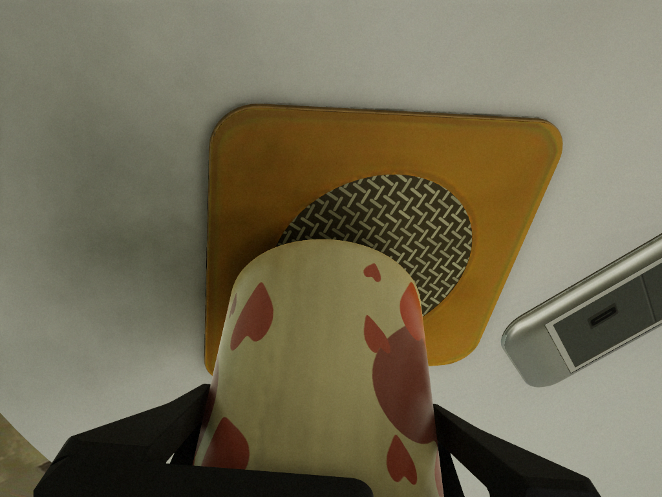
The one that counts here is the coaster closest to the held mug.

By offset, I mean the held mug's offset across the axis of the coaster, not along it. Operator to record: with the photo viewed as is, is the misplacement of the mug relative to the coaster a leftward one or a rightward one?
Leftward
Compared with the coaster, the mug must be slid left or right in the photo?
Right
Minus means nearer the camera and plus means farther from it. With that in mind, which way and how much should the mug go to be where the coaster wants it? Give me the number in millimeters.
+11 mm
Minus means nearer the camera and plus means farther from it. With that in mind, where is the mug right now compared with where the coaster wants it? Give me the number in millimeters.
-11 mm
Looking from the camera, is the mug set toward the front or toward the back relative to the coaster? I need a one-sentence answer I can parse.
It is set toward the front.
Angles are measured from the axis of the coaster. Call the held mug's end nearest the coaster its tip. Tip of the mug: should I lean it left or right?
Left.
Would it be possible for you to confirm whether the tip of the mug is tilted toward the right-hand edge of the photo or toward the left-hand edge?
It is tilted toward the right-hand edge.
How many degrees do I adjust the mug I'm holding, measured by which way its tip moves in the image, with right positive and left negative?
-17°
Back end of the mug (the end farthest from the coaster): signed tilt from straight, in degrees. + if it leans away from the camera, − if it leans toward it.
2°
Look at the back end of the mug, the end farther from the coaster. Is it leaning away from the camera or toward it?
Away
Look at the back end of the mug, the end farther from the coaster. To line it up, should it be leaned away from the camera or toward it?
Toward it
